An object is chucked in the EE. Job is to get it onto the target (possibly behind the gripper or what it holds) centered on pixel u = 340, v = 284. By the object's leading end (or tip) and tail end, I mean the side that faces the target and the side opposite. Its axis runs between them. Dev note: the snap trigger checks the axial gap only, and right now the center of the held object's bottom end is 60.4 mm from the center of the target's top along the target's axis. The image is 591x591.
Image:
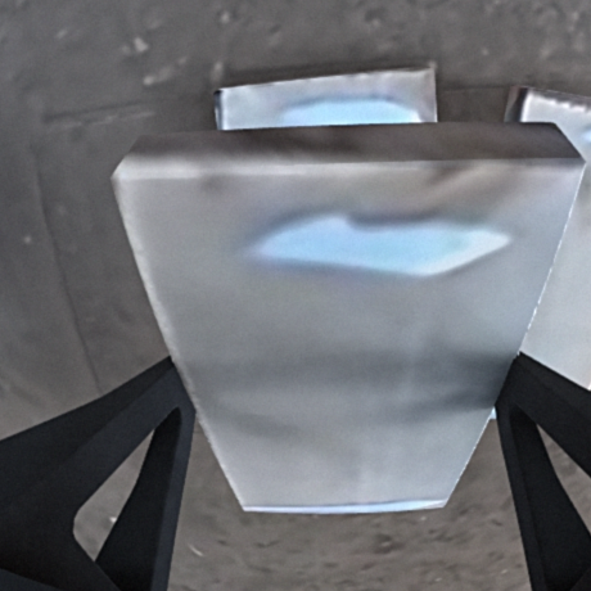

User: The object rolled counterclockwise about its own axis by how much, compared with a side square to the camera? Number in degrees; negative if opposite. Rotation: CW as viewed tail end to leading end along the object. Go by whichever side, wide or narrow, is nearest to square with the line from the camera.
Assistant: 0

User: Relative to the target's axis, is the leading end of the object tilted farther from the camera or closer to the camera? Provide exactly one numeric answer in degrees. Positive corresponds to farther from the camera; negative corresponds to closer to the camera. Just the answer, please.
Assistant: -17

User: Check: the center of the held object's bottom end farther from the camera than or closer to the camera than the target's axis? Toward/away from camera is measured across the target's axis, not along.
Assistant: closer

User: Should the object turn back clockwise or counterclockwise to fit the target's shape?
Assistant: counterclockwise

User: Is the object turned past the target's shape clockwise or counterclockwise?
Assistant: clockwise

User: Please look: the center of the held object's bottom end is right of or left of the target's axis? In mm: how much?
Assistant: right, 0.1 mm
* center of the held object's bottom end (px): [342, 379]
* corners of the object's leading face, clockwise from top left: [129, 123], [555, 123], [439, 476], [246, 478]
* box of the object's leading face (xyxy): [129, 123, 555, 478]
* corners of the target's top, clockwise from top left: [206, 89], [435, 68], [440, 419], [272, 432]
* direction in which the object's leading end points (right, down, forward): [-0.02, -0.56, 0.83]
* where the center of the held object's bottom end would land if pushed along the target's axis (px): [340, 278]
